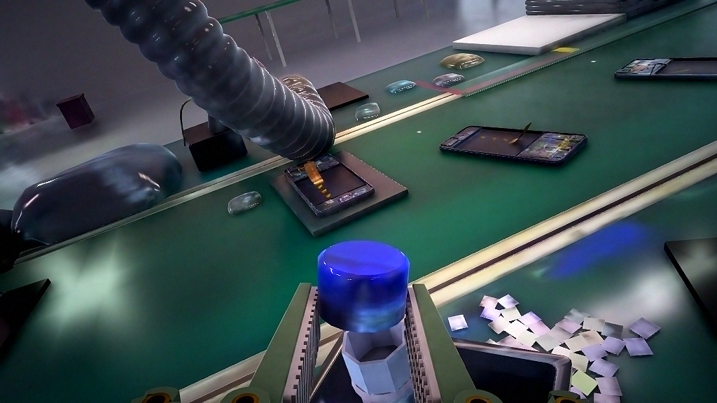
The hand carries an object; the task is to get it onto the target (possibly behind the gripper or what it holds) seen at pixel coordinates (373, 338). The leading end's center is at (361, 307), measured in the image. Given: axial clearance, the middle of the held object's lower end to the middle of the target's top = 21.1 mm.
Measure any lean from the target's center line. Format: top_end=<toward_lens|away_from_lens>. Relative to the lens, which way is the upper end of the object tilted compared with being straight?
top_end=away_from_lens
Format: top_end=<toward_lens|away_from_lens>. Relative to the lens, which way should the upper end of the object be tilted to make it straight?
top_end=toward_lens
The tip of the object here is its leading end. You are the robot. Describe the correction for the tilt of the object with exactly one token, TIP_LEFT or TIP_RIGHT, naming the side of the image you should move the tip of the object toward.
TIP_RIGHT
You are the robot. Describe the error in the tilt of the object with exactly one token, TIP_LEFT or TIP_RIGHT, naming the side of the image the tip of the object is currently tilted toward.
TIP_LEFT
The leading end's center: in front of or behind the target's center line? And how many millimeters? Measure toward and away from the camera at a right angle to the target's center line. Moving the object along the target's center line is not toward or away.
4 mm in front
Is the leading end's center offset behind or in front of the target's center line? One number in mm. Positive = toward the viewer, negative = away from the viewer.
4
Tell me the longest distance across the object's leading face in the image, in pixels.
88
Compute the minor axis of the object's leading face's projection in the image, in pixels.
47
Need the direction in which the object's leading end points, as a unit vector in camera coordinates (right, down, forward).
[-0.03, 0.95, 0.31]
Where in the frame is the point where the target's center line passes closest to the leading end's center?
(361, 299)
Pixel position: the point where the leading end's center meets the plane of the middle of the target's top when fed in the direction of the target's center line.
(374, 346)
